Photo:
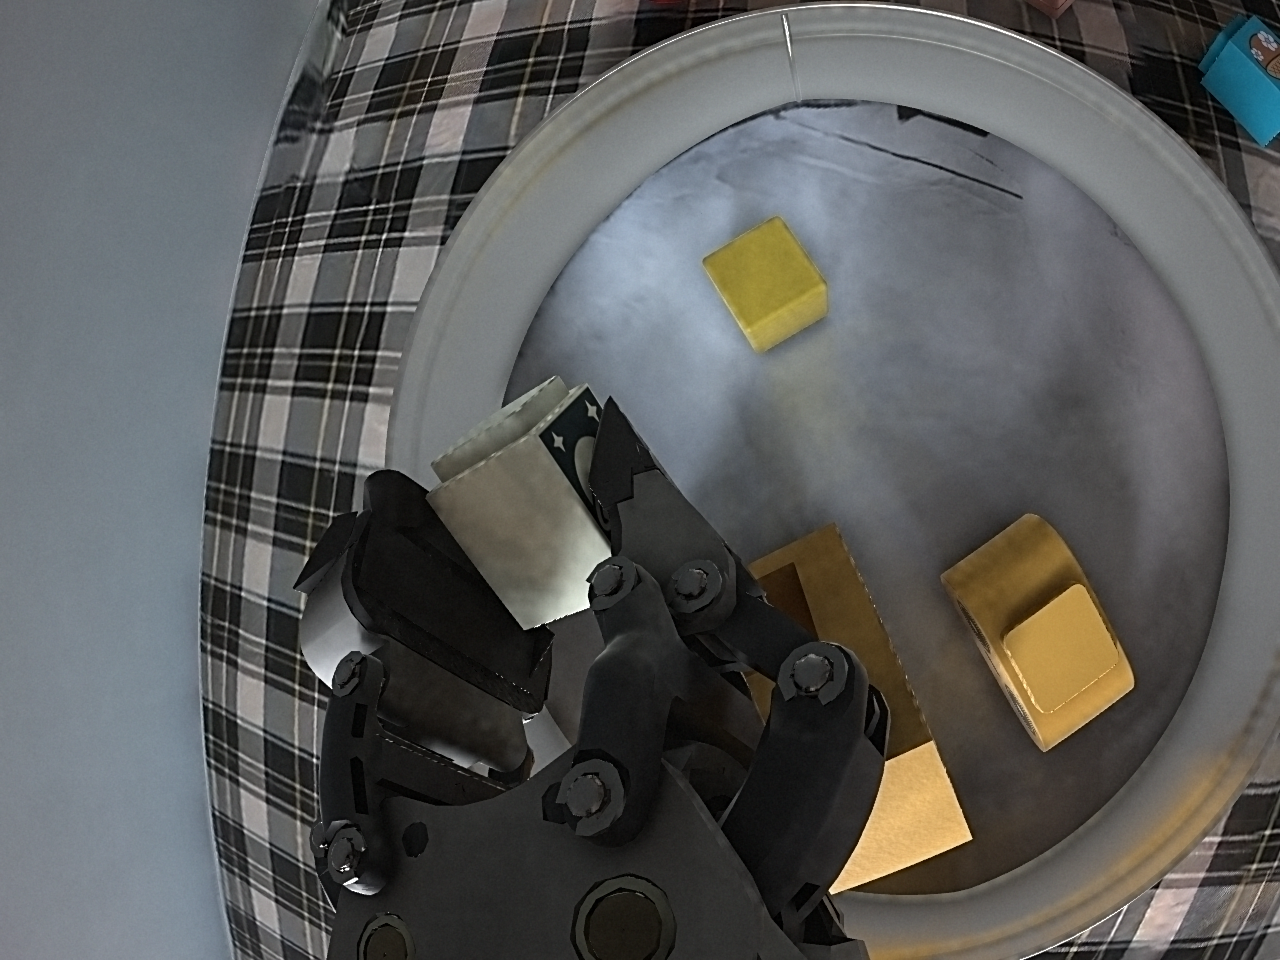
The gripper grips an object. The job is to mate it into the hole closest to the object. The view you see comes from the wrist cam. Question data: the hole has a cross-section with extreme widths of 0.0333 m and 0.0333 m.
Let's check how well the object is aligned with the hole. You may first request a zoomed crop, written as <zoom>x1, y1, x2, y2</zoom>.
<zoom>370, 260, 970, 860</zoom>
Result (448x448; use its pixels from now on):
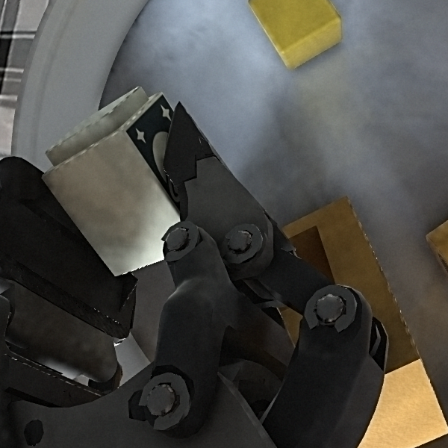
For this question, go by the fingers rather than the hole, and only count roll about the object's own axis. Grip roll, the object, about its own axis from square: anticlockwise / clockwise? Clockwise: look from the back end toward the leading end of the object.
clockwise
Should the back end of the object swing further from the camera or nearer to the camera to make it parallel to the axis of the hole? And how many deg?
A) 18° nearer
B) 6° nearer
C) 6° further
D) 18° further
B
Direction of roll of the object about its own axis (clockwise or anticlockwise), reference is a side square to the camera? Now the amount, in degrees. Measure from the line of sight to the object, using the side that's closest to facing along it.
clockwise, 34°
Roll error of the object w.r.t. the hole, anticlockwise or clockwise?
clockwise
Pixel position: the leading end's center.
[171, 232]
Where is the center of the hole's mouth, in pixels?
[279, 275]
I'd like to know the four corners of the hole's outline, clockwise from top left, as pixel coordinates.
[232, 264], [316, 224], [336, 286], [235, 330]
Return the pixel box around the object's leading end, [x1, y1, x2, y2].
[114, 188, 224, 277]
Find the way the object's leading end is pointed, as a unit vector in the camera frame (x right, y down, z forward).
[0.52, 0.81, 0.26]
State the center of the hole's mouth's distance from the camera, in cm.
15.8 cm
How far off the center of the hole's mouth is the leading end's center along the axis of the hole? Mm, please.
32 mm
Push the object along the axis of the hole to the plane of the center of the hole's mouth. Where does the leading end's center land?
[224, 301]
